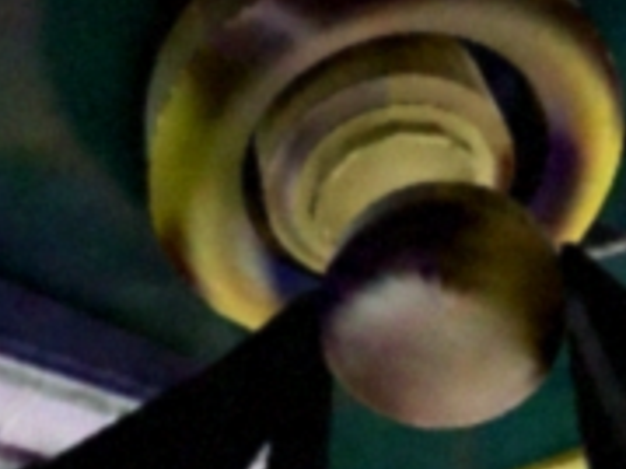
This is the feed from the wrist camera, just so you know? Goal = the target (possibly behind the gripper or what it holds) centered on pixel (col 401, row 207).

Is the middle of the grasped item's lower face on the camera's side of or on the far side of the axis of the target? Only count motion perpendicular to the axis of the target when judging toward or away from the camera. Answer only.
Camera's side

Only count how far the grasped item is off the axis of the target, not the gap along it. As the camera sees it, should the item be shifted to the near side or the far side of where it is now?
the far side

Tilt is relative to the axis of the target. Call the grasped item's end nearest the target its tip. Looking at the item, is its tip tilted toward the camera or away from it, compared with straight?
away

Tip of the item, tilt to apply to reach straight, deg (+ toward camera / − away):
18°

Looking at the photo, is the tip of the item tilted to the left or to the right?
To the right.

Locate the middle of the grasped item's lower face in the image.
(444, 292)

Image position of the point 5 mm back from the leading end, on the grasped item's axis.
(444, 306)

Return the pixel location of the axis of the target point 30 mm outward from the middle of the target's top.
(436, 312)

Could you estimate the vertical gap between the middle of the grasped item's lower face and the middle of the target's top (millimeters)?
32.9

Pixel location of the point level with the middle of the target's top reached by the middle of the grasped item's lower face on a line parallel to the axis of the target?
(405, 177)
